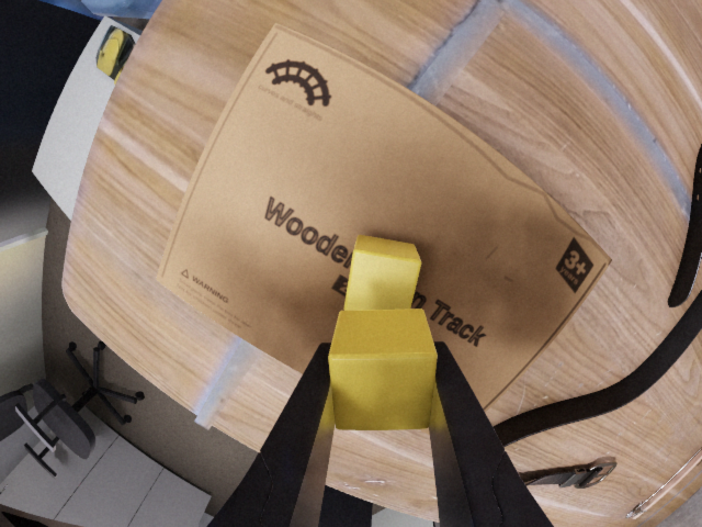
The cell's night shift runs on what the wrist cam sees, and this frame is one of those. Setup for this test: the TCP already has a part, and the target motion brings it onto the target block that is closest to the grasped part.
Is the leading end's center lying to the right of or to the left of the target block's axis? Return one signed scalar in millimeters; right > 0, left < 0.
0
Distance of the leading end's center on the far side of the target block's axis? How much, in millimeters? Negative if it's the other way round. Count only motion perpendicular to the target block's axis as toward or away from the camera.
+10
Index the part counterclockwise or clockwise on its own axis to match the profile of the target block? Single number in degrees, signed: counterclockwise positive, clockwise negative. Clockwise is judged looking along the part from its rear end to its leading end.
-12
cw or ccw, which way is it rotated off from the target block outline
ccw
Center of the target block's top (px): (381, 287)
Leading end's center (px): (381, 345)
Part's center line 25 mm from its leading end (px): (382, 396)
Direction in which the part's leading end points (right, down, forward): [0.07, -0.29, 0.95]
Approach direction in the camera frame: [0.08, -0.31, 0.95]
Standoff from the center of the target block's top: 24 mm
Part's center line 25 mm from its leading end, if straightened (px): (381, 398)
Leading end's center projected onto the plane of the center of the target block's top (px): (381, 310)
